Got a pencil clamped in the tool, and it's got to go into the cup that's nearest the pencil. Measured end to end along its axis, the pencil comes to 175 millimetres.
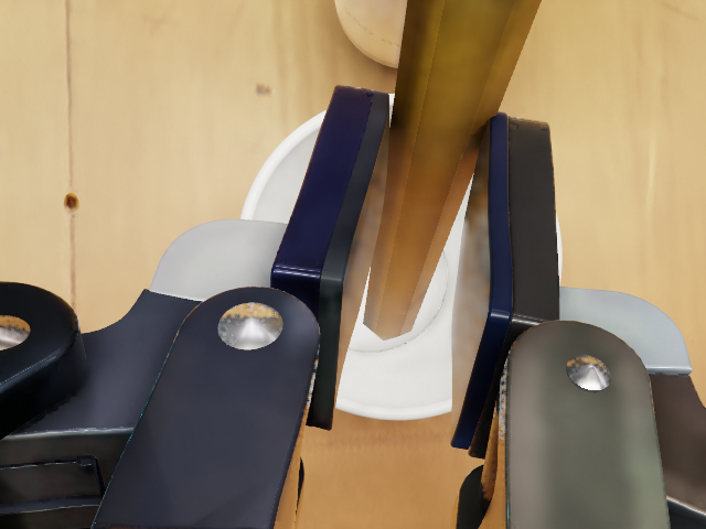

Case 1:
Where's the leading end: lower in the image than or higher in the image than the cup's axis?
Lower

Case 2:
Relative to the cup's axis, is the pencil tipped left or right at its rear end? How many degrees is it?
2.3° left

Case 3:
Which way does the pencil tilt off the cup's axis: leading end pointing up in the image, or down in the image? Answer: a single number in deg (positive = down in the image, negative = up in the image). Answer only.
13.5

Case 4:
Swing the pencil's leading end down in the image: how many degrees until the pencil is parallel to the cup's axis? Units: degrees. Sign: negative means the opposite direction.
-13.5

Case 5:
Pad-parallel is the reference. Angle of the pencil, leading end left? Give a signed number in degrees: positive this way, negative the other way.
0.6

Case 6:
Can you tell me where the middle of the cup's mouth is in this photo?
[401, 255]

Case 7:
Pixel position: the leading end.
[383, 340]

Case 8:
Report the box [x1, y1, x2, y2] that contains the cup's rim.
[247, 103, 553, 409]

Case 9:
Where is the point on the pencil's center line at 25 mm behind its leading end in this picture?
[389, 318]

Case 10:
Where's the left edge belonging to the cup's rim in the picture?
[245, 255]

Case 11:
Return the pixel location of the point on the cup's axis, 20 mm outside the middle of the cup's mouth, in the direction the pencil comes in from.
[411, 249]

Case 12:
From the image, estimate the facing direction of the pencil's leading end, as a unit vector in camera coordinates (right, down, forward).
[-0.02, 0.29, 0.96]

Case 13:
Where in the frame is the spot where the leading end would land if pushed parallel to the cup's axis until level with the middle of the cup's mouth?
[383, 340]

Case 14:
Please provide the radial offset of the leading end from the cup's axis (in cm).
2.33
